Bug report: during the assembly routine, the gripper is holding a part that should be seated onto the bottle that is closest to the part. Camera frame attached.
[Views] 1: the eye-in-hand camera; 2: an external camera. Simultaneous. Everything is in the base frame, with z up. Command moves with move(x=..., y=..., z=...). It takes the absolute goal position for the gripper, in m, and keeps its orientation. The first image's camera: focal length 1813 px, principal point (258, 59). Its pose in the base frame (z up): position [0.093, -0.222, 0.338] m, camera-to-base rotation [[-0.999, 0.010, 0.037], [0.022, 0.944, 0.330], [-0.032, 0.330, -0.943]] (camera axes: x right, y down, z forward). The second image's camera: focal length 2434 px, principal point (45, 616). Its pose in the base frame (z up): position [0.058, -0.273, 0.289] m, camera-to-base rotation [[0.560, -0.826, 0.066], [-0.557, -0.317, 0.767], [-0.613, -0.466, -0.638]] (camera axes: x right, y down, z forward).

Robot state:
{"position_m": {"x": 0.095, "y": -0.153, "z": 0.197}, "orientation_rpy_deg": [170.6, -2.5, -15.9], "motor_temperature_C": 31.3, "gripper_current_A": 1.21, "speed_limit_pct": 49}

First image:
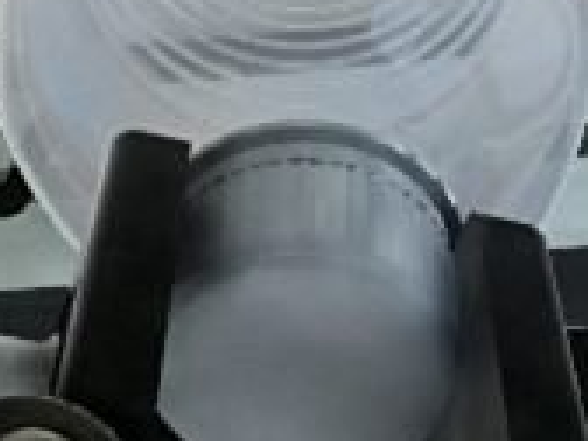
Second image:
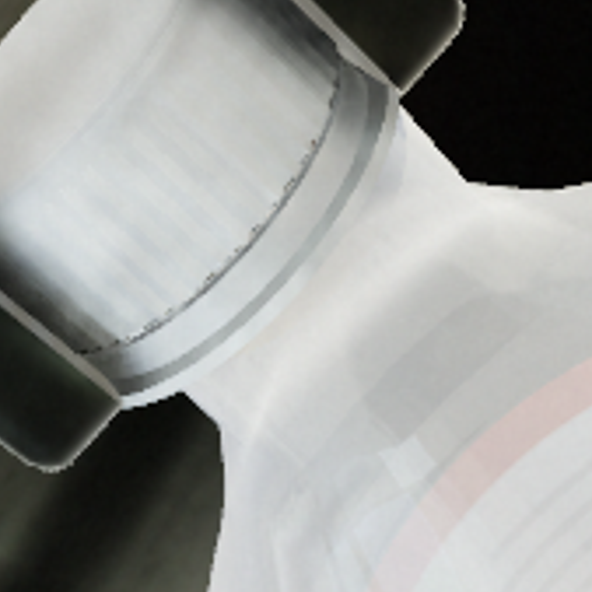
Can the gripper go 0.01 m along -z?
move(x=0.095, y=-0.153, z=0.187)

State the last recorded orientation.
[170.6, -2.5, -15.9]
